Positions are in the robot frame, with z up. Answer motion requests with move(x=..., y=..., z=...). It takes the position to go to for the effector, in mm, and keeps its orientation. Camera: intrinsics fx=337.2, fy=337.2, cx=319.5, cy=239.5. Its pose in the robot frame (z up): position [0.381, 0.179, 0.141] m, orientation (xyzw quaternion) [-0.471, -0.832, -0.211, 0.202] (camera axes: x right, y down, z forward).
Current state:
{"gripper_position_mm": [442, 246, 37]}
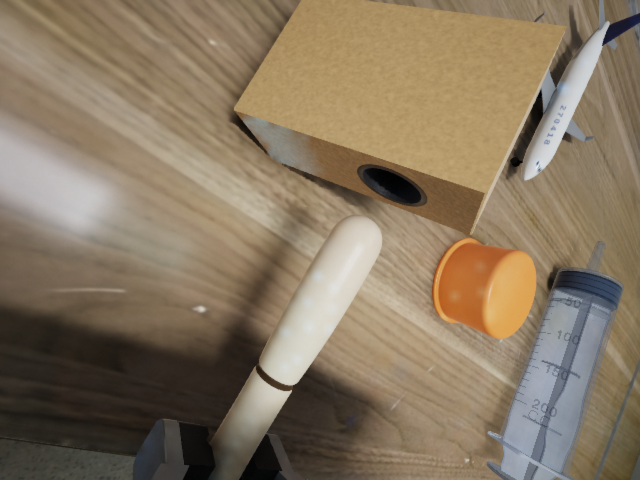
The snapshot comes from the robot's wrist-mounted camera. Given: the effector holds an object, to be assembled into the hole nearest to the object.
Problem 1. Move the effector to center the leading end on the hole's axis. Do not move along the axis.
move(x=442, y=251, z=34)
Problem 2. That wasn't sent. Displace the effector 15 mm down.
move(x=442, y=246, z=22)
